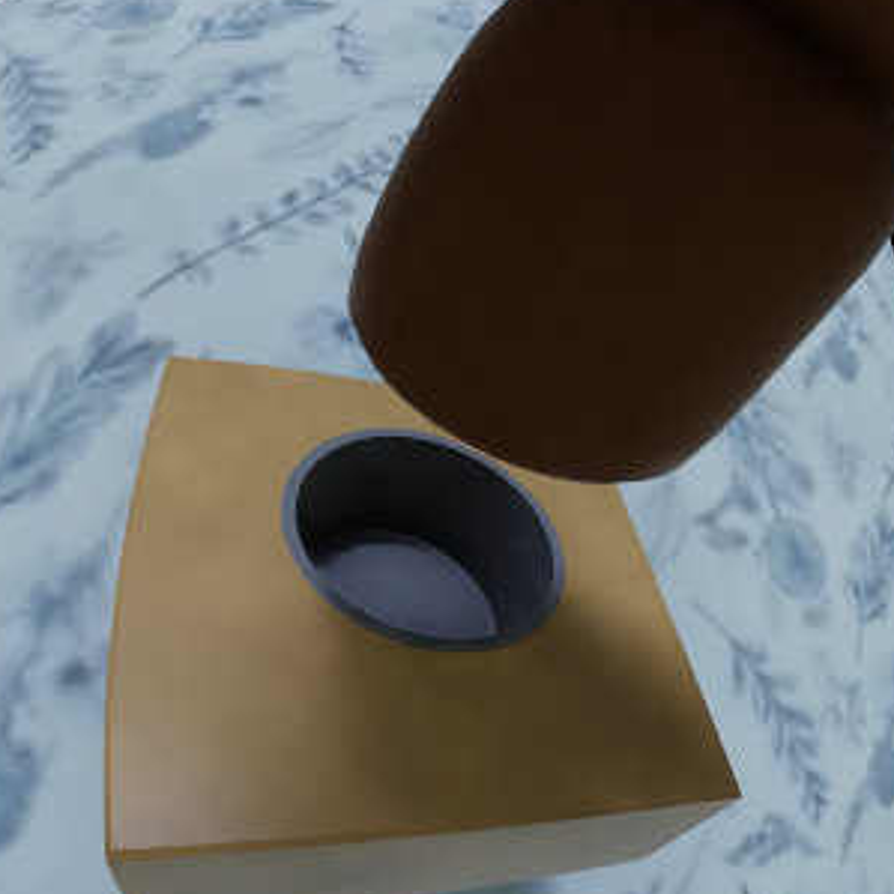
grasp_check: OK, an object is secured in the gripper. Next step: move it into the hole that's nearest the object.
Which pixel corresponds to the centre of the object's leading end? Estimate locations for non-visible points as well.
[524, 361]

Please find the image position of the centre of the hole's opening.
[431, 525]

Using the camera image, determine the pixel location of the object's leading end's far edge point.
[560, 301]

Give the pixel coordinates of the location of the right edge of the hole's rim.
[552, 583]

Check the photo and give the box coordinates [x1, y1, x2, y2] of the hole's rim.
[295, 436, 553, 638]

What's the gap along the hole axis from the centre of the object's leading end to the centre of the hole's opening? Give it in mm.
30.0 mm

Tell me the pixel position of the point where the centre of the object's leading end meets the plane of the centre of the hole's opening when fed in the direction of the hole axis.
[406, 586]

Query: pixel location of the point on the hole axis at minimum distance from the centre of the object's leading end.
[545, 317]

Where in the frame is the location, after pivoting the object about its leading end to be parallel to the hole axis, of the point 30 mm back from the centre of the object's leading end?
[747, 49]

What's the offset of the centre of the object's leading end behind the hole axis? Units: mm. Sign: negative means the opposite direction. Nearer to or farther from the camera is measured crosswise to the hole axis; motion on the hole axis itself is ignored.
-10.8

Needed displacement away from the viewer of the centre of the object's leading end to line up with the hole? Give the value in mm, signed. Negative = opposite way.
10.8

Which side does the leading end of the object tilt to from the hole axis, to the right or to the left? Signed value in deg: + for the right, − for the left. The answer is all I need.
-1

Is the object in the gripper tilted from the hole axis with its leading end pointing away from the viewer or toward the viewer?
away

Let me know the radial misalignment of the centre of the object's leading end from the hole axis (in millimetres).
10.8 mm
